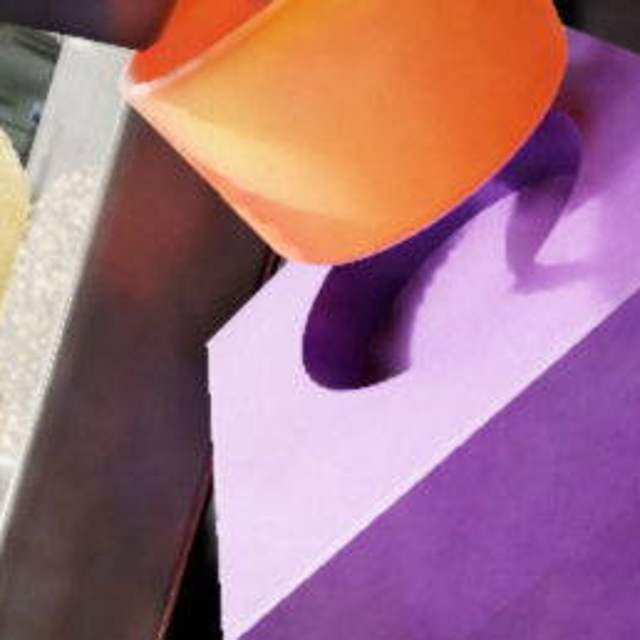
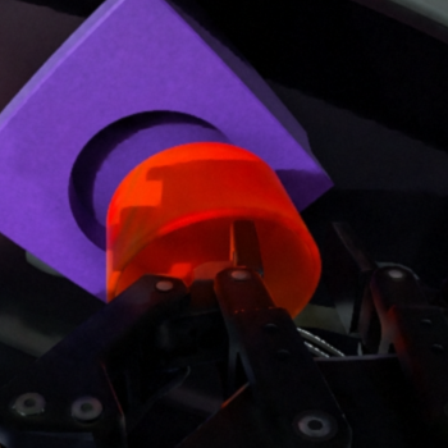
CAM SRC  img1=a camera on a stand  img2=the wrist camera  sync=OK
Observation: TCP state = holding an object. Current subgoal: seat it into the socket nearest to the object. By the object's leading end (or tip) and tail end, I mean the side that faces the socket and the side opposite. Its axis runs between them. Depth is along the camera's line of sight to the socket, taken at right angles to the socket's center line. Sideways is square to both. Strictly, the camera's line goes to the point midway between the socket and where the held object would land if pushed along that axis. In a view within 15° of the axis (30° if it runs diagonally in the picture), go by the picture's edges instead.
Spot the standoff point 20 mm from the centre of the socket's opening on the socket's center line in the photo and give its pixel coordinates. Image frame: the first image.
(344, 154)
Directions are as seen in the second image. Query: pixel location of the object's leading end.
(196, 214)
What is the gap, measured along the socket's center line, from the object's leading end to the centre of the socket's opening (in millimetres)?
11 mm
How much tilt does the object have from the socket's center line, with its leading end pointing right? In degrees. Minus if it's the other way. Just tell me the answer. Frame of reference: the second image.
-1
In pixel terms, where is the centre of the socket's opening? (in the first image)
(428, 244)
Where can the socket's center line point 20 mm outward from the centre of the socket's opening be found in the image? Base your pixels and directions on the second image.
(163, 229)
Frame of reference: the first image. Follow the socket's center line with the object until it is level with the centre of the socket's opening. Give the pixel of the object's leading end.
(456, 193)
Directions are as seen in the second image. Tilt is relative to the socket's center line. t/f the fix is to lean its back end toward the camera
true
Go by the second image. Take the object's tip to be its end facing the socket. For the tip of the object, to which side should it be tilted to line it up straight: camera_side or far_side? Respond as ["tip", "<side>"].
["tip", "far_side"]
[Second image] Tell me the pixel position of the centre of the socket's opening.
(158, 194)
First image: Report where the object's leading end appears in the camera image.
(416, 146)
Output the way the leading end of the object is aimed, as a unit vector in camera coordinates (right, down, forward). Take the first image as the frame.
[0.52, 0.56, 0.64]
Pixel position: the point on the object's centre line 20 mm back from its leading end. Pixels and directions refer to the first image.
(341, 36)
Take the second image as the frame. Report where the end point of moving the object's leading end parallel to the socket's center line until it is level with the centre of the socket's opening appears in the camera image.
(191, 196)
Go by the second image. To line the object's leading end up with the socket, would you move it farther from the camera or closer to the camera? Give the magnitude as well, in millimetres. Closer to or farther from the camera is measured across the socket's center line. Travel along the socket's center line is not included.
closer, 3 mm
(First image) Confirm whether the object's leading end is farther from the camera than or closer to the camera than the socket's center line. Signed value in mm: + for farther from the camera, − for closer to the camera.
7
